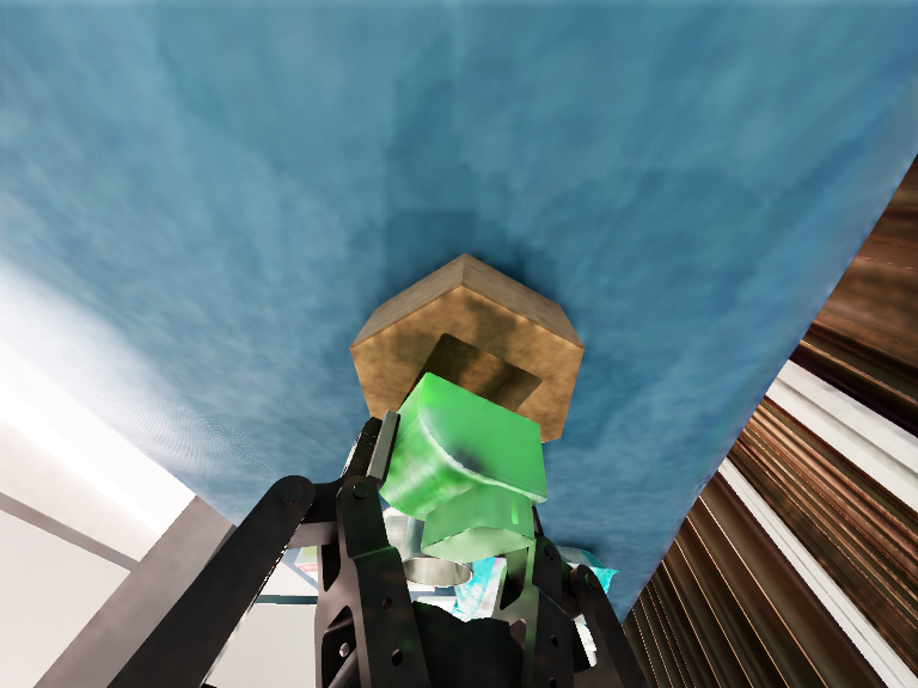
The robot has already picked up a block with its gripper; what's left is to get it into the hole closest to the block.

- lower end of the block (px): (452,429)
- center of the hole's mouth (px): (465,397)
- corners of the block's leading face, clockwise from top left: (428,369), (540,422), (468,470), (378,435)
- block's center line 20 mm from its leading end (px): (447,466)
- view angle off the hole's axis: 45°
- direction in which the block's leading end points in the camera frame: [0.11, -0.64, 0.76]
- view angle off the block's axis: 58°
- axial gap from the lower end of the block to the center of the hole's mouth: 22 mm
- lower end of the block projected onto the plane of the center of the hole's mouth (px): (455,400)
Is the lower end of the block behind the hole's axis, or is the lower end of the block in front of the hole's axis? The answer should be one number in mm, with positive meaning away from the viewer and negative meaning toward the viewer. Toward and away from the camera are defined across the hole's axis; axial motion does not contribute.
3
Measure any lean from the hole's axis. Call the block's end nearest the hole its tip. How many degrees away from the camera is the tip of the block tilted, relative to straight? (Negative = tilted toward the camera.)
-7°
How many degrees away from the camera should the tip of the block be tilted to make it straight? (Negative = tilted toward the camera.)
7°
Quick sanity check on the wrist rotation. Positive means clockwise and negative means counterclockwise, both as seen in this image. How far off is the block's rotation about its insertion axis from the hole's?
3°
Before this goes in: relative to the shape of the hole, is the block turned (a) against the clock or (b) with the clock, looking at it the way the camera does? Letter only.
b
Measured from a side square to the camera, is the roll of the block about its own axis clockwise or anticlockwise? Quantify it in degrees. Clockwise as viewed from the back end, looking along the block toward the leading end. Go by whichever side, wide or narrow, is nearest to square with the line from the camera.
25° clockwise
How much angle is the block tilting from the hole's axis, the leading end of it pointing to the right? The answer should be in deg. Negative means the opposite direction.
3
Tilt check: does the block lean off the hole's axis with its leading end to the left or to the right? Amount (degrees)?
3° right
